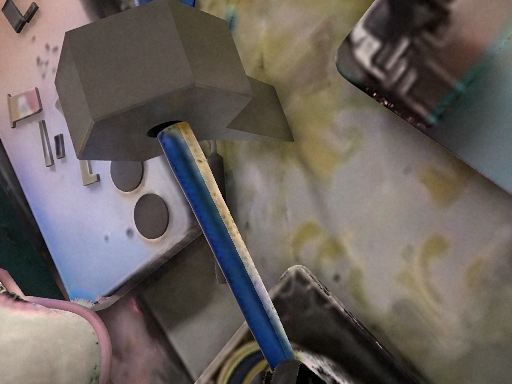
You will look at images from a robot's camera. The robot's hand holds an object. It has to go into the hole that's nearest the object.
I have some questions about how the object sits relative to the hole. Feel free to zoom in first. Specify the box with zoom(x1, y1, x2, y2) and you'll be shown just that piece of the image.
zoom(100, 40, 290, 230)
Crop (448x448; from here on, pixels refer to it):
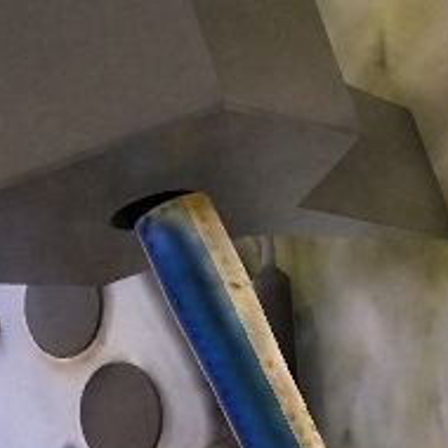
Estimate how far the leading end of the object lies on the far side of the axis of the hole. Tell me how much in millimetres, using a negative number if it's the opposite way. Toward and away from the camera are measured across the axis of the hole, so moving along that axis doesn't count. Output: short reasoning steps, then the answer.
Leading end at [171, 211], hole at [155, 210]
Gap along the axis ≈ 3.1 mm
Pushed straight in, it lands at [161, 184]
Its miss has a component of 23.1 px to the near side
Scale that way ≈ 3.22 px/mm
Offset = 23.1 / 3.22 = 7.2 mm
So: -7.2
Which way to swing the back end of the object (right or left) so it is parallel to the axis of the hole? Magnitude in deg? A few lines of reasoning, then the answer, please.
Leading end at [171, 211]
20 mm back along its center line: [255, 390]
If it were straight, that would be at [232, 397]
The difference has a component of 24.0 px right
At about 10.19 px/mm, that's 24.0 / 10.19 = 2.4 mm
Its back end leans asin(2.4 / 20) = 7° that way, so its leading end points left
So: left, 7°
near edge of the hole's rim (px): [150, 195]
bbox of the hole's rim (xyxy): [109, 189, 200, 230]
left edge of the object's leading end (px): [134, 228]
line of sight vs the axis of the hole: 71°
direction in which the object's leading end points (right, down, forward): [-0.43, -0.89, 0.10]
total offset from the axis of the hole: 7.3 mm
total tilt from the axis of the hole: 7°
